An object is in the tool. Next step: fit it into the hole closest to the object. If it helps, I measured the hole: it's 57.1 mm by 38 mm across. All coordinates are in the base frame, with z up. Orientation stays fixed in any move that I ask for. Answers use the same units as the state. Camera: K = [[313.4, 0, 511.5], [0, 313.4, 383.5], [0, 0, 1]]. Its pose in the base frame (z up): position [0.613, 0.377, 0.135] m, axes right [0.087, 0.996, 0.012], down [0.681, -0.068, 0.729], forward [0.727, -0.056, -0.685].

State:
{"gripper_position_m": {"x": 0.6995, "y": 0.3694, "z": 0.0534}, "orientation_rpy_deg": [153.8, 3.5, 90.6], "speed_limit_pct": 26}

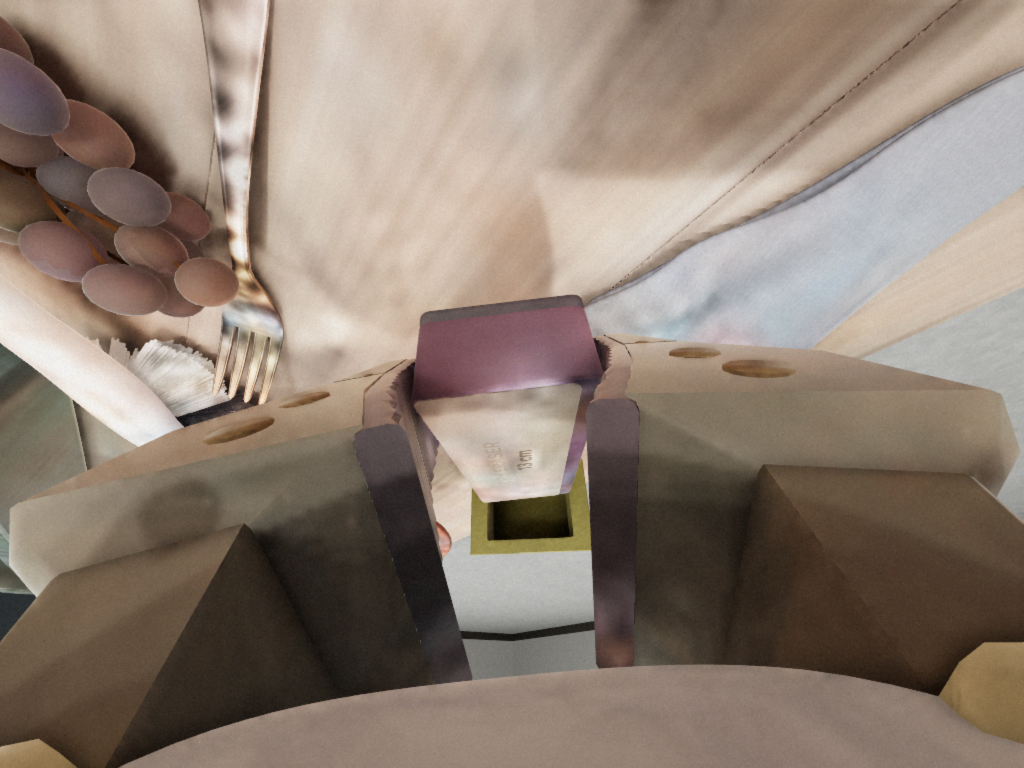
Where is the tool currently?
{"x": 0.6995, "y": 0.3694, "z": 0.0534}
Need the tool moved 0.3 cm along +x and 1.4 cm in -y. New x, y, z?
{"x": 0.7025, "y": 0.3554, "z": 0.0534}
